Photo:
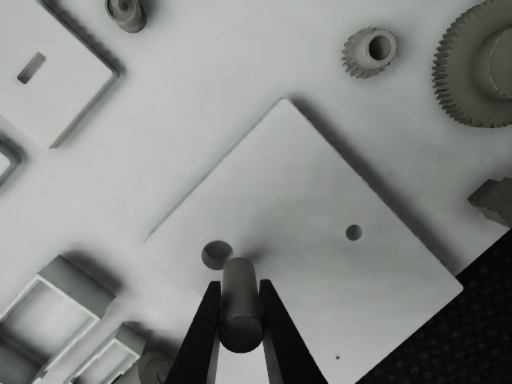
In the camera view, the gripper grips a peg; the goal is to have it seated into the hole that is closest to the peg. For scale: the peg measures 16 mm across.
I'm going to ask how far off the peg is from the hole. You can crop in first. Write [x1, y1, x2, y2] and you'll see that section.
[180, 200, 340, 360]
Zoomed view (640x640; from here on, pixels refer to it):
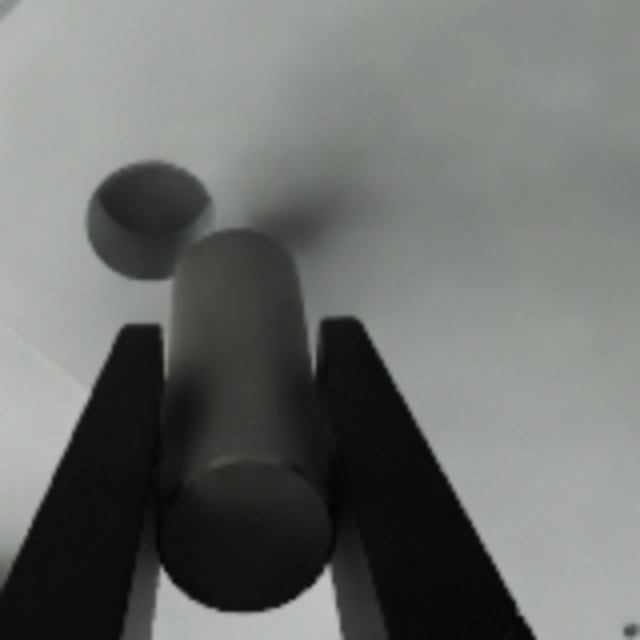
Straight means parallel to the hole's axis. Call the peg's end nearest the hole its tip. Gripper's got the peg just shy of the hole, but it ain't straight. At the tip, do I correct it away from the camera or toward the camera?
Toward
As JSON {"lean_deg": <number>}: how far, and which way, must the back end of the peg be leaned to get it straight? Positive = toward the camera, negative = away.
{"lean_deg": -2}
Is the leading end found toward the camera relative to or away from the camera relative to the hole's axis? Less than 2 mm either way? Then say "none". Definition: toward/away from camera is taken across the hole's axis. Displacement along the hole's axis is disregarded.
Away
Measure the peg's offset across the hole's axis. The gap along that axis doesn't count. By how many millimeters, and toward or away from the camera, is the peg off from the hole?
4.7 mm away from the camera.
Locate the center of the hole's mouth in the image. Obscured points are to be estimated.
(151, 222)
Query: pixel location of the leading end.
(236, 286)
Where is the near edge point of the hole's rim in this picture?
(151, 161)
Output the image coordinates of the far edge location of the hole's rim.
(151, 281)
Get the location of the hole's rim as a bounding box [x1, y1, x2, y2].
[87, 162, 216, 280]
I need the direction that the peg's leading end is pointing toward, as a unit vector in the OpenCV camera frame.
[-0.07, -0.21, 0.98]
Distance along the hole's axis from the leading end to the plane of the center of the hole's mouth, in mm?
8.7 mm
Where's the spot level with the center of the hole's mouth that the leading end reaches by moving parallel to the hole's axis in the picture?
(234, 254)
